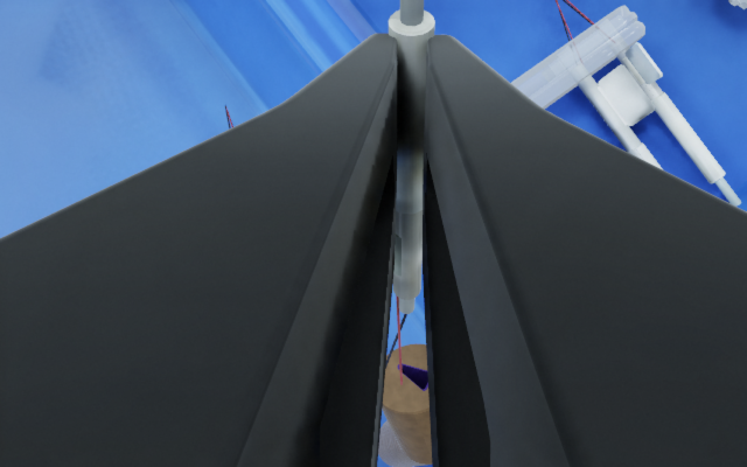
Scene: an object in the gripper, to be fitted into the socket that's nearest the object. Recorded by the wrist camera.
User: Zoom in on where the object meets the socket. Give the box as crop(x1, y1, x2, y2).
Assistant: crop(270, 220, 500, 450)
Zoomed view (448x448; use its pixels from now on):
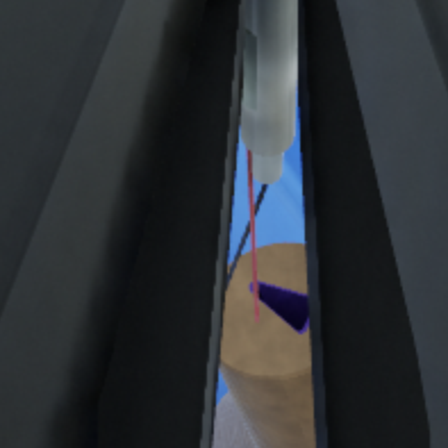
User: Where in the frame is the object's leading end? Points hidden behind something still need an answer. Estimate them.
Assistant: (238, 313)
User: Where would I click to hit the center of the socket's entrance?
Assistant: (277, 307)
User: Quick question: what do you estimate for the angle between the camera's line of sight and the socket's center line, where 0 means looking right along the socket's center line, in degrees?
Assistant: 35
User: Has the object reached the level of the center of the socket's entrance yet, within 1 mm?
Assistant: No
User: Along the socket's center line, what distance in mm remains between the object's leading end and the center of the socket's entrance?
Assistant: 9.8 mm
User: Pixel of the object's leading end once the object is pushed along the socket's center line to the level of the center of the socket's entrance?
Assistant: (261, 367)
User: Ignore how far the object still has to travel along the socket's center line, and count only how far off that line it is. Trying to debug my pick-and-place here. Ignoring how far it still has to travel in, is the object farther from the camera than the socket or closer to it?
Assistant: Closer
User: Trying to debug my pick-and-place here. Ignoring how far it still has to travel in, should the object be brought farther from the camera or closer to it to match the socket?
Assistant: Farther
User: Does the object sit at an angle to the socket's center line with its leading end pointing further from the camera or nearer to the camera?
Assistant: Further
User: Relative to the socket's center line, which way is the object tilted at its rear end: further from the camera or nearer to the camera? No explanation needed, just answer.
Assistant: Nearer
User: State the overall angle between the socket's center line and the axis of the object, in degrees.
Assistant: 14
